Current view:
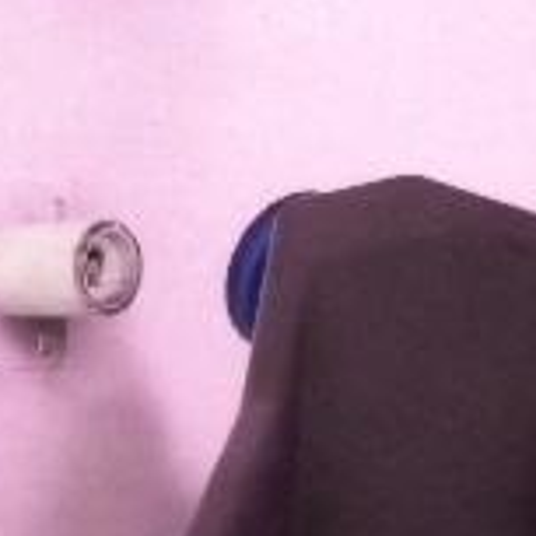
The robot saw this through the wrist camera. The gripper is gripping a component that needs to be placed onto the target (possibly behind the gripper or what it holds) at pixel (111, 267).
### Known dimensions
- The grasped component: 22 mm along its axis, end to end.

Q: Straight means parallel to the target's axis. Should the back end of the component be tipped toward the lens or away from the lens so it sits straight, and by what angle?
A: Away from the lens, 9.4°

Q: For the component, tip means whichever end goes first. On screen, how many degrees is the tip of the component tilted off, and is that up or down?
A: 21.3°, up

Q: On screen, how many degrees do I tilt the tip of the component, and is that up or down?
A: 21.3°, down
